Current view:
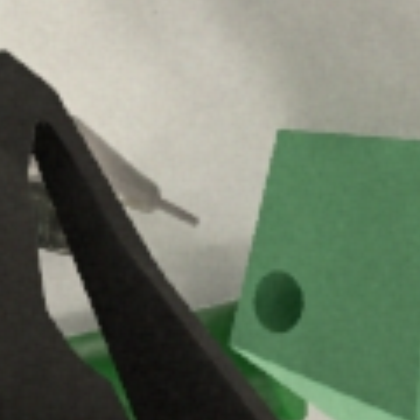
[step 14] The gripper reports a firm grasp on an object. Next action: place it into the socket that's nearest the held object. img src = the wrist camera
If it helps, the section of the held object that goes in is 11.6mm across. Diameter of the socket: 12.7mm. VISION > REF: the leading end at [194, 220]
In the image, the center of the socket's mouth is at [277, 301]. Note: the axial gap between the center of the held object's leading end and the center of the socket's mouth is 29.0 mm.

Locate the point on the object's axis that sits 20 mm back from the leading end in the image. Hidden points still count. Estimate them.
[141, 193]

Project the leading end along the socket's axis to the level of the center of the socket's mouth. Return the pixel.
[284, 288]

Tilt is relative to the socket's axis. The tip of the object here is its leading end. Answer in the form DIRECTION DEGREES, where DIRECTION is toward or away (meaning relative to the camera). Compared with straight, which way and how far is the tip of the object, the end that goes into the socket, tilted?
away 16

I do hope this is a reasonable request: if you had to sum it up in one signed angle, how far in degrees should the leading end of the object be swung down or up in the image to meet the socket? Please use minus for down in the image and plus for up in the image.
-6°
